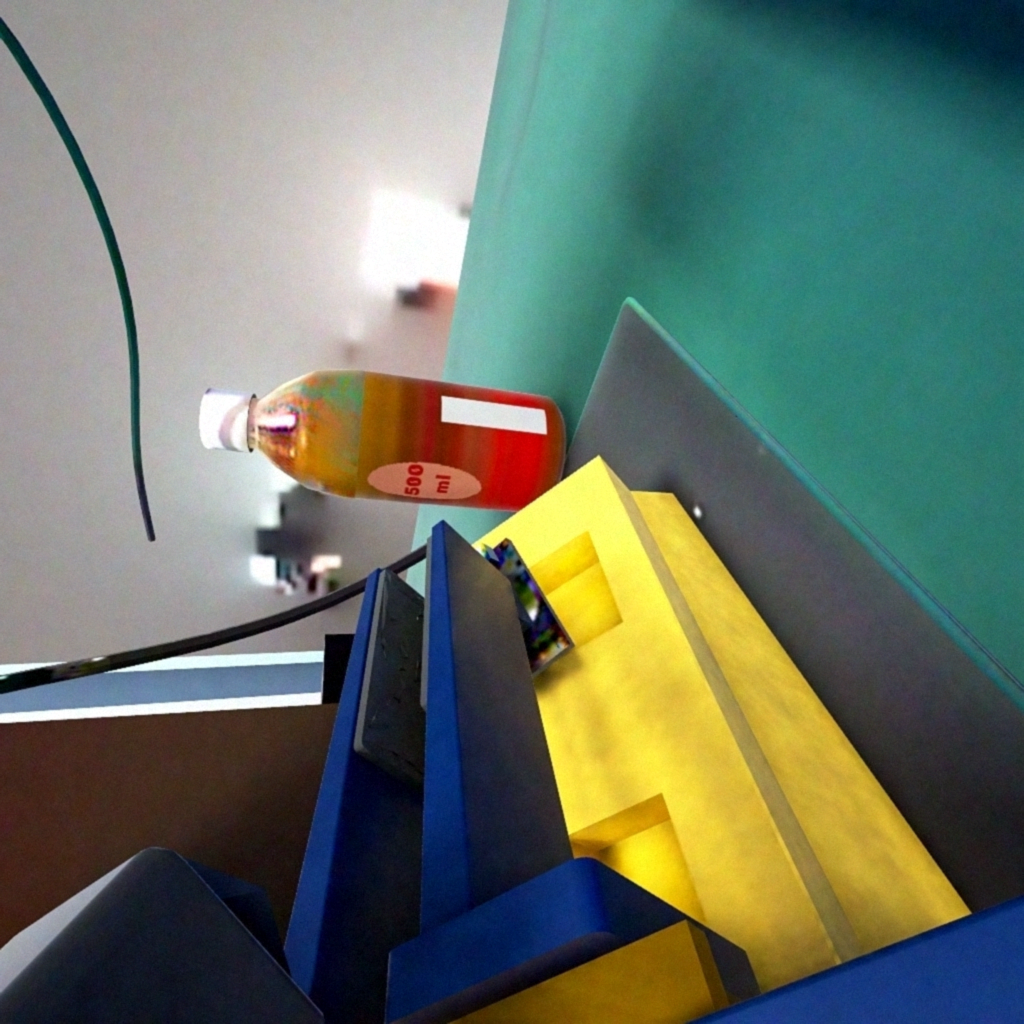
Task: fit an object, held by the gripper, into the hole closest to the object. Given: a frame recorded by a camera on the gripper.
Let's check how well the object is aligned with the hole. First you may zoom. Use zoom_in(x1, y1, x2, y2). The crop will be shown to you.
zoom_in(320, 450, 790, 920)
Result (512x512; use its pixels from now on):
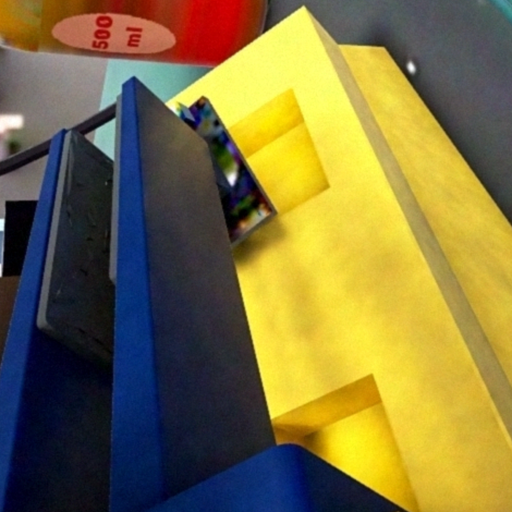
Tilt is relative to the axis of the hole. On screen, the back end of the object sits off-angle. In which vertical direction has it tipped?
Down
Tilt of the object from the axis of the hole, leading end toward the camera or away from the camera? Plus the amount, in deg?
Away, 17°
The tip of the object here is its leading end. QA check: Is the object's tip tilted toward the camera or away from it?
The tip is tilted 17° away from the camera.
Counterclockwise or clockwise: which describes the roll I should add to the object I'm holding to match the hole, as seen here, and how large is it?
Clockwise, 8°.
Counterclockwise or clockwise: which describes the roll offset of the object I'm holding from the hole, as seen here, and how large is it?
Counterclockwise, 8°.
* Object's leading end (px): (186, 195)
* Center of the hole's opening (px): (254, 166)
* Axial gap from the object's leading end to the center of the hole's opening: 18 mm
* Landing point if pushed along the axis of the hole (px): (226, 222)
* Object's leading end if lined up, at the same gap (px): (216, 137)
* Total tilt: 18°
